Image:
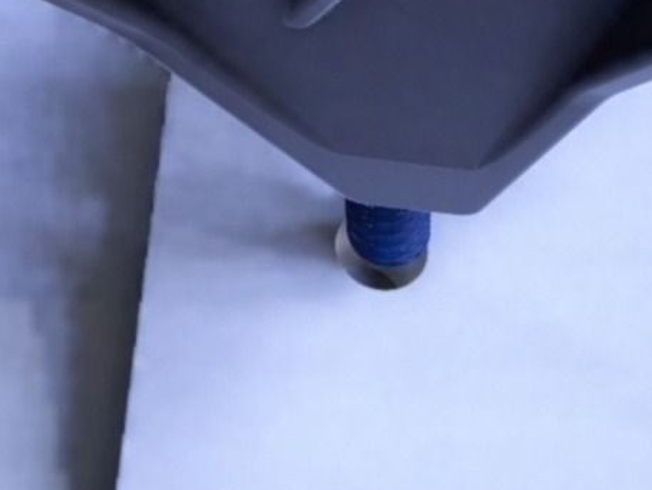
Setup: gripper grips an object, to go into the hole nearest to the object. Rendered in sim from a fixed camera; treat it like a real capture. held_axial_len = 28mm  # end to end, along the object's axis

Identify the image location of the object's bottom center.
[388, 232]

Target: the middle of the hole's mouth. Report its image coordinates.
[381, 247]

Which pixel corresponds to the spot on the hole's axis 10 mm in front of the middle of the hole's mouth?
[398, 200]

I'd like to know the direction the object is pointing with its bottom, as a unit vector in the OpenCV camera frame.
[0.07, 0.51, 0.86]

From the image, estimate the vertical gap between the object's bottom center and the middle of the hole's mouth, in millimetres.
3

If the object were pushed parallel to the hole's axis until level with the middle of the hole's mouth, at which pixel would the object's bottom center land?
[383, 245]

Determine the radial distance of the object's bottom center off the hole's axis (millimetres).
0
